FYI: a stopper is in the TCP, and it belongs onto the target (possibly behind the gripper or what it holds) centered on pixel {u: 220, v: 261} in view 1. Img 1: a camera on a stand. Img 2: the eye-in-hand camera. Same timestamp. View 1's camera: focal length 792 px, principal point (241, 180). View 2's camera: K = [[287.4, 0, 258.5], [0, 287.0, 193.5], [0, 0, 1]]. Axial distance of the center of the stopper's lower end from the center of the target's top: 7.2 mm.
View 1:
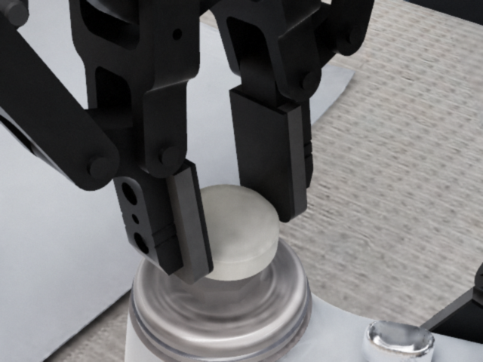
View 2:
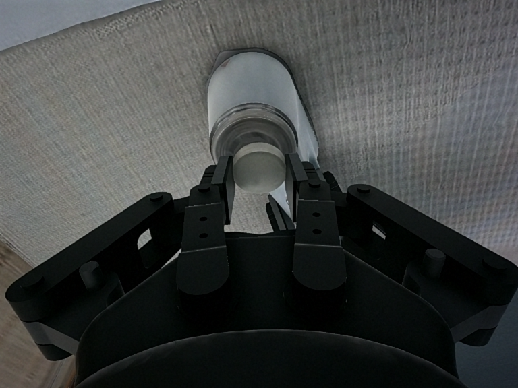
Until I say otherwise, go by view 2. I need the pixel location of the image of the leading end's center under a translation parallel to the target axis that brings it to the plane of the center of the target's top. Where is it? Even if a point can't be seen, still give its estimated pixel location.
(258, 158)
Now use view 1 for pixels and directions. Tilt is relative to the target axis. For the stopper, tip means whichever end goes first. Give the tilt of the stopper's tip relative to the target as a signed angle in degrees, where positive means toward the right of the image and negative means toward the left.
-3°
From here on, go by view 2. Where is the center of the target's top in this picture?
(254, 159)
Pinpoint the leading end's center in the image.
(259, 165)
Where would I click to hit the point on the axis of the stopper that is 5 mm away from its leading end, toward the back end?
(259, 170)
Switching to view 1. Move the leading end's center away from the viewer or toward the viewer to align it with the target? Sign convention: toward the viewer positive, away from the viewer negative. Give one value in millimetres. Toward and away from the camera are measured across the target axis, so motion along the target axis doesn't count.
2.0
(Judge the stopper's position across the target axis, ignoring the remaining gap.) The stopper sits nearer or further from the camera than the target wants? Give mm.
Further, 2.0 mm.
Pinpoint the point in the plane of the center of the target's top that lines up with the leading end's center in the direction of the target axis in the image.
(226, 256)
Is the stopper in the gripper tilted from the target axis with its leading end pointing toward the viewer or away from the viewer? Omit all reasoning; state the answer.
away
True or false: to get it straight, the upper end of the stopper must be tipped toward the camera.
False
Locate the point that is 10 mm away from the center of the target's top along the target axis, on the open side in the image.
(219, 237)
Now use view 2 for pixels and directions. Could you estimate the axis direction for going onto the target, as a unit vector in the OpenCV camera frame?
[-0.03, -0.61, 0.79]
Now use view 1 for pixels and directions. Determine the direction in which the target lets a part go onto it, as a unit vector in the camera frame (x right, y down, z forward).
[-0.01, 0.75, 0.66]
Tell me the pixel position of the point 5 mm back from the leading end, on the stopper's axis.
(226, 228)
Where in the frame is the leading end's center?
(225, 239)
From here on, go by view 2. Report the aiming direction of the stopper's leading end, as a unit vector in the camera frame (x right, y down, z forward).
[-0.03, -0.67, 0.74]
